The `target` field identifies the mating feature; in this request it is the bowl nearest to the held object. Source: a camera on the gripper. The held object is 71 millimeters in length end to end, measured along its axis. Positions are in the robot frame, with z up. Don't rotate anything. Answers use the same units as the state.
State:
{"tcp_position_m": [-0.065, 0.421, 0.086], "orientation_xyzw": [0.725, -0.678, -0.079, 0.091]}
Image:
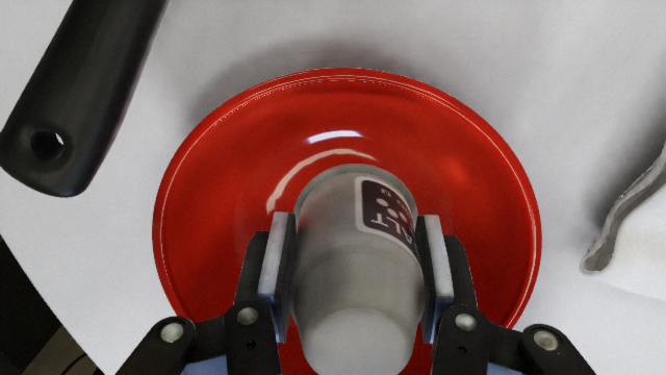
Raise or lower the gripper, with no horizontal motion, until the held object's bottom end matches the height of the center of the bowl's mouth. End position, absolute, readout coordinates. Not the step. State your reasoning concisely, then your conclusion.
Now at [-0.065, 0.421, 0.086]
Move by [0.000, 0.000, -0.011]
x: -0.065 + 0.000 = -0.065
y: 0.421 + 0.000 = 0.421
z: 0.086 - 0.011 = 0.075
Answer: [-0.065, 0.421, 0.075]

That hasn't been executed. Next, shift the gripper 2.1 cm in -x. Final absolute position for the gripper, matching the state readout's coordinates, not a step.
[-0.086, 0.421, 0.086]
